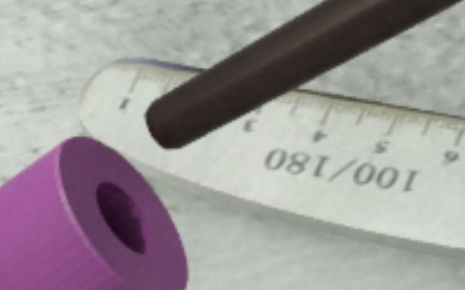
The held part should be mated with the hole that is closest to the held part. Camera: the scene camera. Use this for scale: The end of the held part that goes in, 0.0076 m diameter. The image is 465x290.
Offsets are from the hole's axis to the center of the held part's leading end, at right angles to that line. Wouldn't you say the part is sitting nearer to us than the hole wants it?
No
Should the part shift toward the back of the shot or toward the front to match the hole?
Toward the front
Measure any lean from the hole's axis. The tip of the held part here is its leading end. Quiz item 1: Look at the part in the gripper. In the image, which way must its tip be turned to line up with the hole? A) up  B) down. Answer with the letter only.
B
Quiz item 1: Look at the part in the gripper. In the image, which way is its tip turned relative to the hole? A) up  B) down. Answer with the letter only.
A
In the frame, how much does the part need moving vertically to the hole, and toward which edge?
6.4 mm, toward the bottom edge
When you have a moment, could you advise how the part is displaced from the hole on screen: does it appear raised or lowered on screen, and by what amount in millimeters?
Raised, 6.4 mm
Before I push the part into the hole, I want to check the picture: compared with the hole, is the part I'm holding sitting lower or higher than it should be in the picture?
higher
